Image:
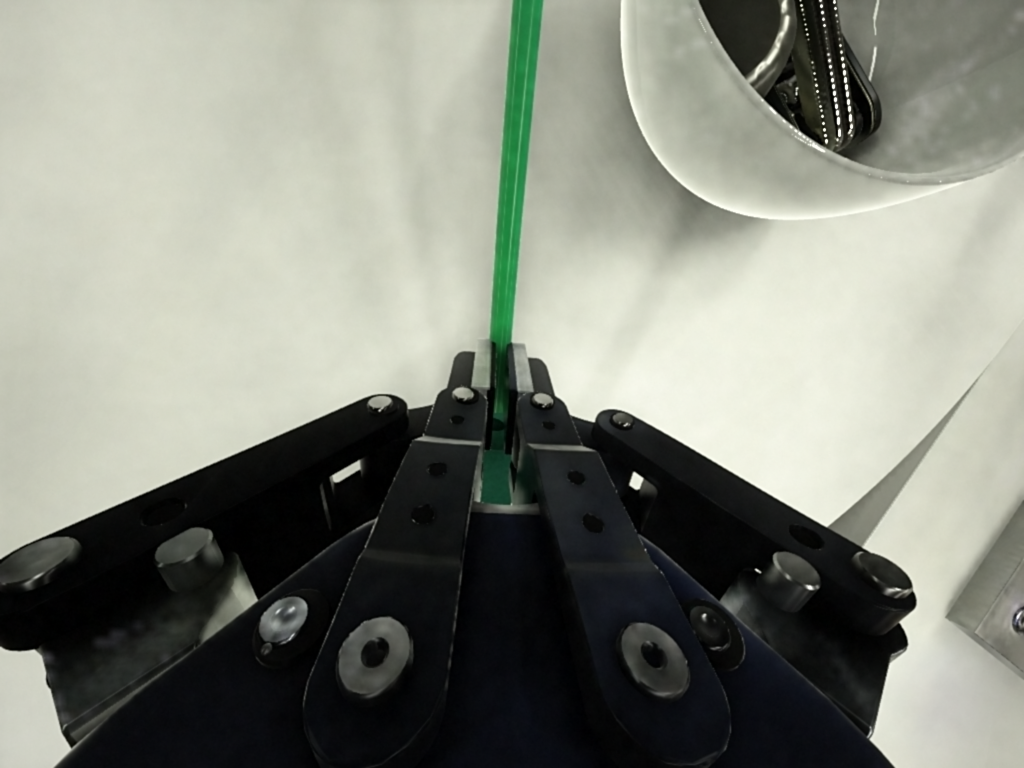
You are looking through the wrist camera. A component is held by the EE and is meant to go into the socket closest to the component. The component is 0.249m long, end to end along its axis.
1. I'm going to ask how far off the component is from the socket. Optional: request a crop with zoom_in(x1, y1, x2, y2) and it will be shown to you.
zoom_in(430, 320, 560, 450)
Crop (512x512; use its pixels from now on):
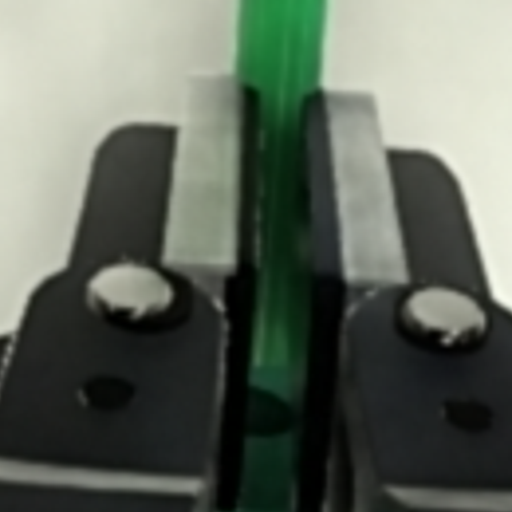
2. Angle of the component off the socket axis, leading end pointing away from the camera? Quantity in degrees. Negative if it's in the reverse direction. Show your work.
If it were straight, the component would be seen about 63° from end-on
It's seen about 65° from end-on
Its tail end leans 65 - 63 = 2° away from the camera, so its leading end points towards the camera
=> -2
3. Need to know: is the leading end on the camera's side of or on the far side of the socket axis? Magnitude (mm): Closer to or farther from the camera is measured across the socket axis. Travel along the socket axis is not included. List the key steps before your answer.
Leading end at (257, 348), socket at (244, 409)
Gap along the axis ≈ 6.5 mm
Pushed straight in, it lands at (243, 406)
Its miss has a component of 2.6 px away from the camera
Scale that way ≈ 5.08 px/mm
Offset = 2.6 / 5.08 = 0.5 mm
=> Far side, 0.5 mm
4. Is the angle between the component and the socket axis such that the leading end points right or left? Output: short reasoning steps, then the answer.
Leading end at (257, 348)
30 mm back along its center line: (284, 41)
If it were straight, that would be at (329, 51)
The difference has a component of 45.8 px left
At about 11.35 px/mm, that's 45.8 / 11.35 = 4.0 mm
Its tail end leans asin(4.0 / 30) = 8° that way, so its leading end points right
=> Right
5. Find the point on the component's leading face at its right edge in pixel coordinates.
(299, 353)
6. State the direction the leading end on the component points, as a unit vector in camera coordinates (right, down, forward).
[-0.10, 0.93, 0.35]
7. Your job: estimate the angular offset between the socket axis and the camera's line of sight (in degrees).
60°
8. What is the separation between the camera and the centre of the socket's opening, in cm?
13.7 cm
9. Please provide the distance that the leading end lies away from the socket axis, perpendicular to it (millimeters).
0.5 mm
